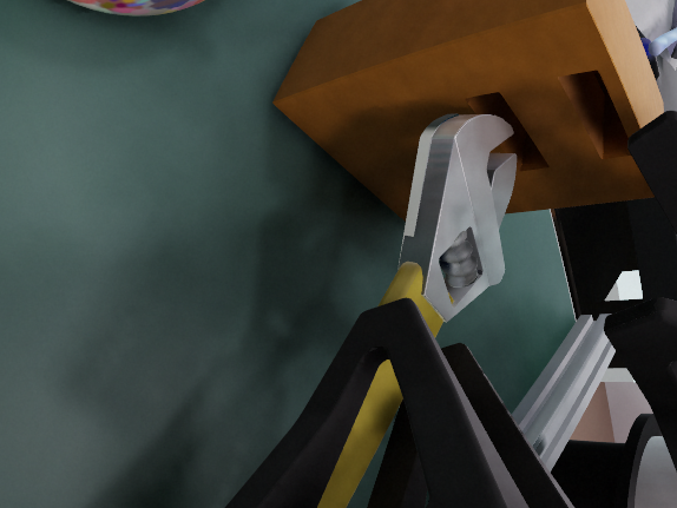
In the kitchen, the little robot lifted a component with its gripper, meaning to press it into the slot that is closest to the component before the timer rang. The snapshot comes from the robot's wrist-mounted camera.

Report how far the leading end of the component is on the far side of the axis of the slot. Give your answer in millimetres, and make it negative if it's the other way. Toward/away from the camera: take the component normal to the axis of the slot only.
-7
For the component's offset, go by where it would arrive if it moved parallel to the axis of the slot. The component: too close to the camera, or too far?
Too close
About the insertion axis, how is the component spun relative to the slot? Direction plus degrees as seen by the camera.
CW 4.1°
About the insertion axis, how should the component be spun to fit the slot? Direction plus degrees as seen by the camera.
CCW 4.1°
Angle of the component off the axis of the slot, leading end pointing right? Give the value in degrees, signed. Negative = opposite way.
12.8
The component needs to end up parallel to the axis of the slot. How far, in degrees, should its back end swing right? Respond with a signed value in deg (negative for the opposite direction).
12.8
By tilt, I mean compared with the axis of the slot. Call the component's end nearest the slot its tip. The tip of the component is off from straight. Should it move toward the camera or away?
toward
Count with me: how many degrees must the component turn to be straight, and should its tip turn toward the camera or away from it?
3.3 degrees, toward the camera.
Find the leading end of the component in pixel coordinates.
(498, 125)
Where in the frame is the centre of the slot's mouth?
(510, 135)
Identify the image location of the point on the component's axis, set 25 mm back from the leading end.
(468, 182)
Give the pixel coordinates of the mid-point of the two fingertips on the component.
(416, 329)
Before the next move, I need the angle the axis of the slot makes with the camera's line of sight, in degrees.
52.4
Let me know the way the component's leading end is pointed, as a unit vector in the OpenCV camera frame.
[0.44, -0.74, 0.51]
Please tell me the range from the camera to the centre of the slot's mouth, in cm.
17.7 cm
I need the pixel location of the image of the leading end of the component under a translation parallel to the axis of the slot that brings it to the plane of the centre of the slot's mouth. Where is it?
(500, 120)
